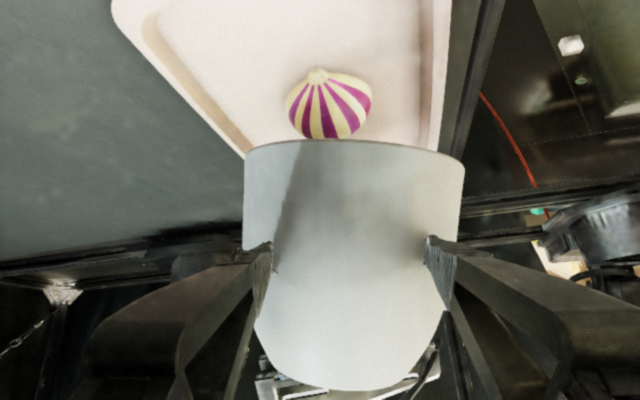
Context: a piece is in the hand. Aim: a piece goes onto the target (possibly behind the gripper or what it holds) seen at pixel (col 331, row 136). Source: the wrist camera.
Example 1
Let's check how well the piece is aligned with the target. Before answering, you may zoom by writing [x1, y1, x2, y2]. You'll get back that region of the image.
[170, 0, 490, 320]
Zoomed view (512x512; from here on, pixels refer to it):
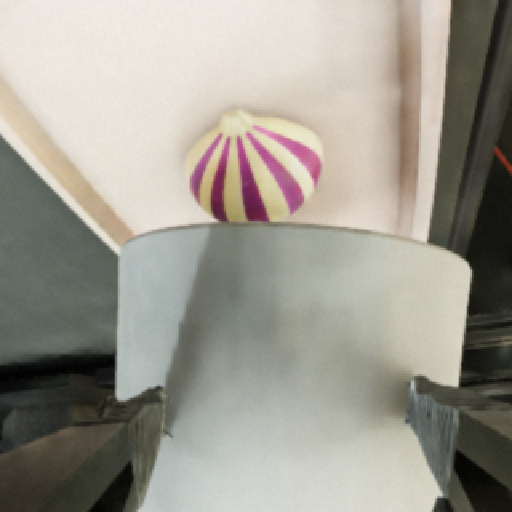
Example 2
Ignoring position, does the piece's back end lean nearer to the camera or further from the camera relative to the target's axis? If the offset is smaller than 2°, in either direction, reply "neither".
Further
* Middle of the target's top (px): (257, 218)
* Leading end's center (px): (290, 267)
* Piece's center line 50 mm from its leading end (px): (281, 402)
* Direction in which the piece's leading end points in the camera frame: [0.08, -0.99, 0.12]
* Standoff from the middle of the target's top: 23.1 mm
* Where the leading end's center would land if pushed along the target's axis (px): (284, 215)
